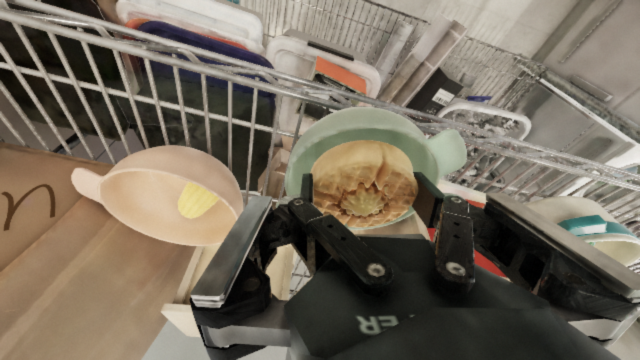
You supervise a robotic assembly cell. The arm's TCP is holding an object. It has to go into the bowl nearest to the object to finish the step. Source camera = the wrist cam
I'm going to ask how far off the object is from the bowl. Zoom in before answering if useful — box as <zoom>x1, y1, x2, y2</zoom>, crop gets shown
<zoom>150, 0, 510, 360</zoom>
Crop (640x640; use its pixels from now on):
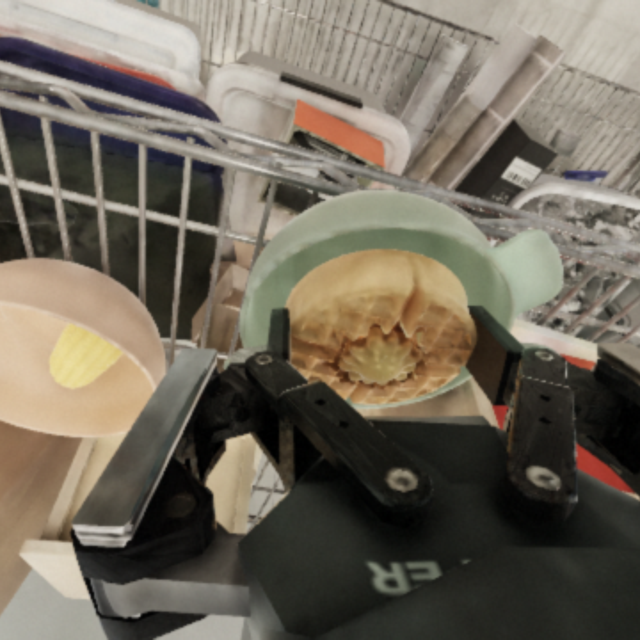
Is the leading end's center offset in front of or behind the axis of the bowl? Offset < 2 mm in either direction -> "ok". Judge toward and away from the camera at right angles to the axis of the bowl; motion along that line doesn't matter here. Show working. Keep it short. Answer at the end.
Leading end at [372, 315], bowl at [372, 336]
Gap along the axis ≈ 1.9 mm
Pushed straight in, it lands at [372, 312]
Its miss has a component of 24.5 px toward the viewer
Scale that way ≈ 1.55 px/mm
Offset = 24.5 / 1.55 = 15.8 mm
Answer: In front
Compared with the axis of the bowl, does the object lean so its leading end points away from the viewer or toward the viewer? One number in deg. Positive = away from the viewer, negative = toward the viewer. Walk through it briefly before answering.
If it were straight, the object would be seen about 47° from end-on
It's seen about 47° from end-on
Its tail end leans 47 - 47 = 0°
Answer: 0
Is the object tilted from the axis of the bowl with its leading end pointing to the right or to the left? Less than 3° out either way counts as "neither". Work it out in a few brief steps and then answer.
Leading end at [372, 315]
30 mm back along its center line: [380, 375]
If it were straight, that would be at [380, 374]
The difference has a component of 0.0 px to the left
At about 2.77 px/mm, that's 0.0 / 2.77 = 0.0 mm
Its tail end leans asin(0.0 / 30) = 0° that way
Answer: neither
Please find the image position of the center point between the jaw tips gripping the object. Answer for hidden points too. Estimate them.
[371, 321]
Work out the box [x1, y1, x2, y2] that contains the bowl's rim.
[245, 229, 509, 405]
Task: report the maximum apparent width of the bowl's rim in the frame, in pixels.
266 px
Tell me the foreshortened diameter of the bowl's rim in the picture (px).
173 px
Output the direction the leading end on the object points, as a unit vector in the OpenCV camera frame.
[0.02, -0.74, 0.68]
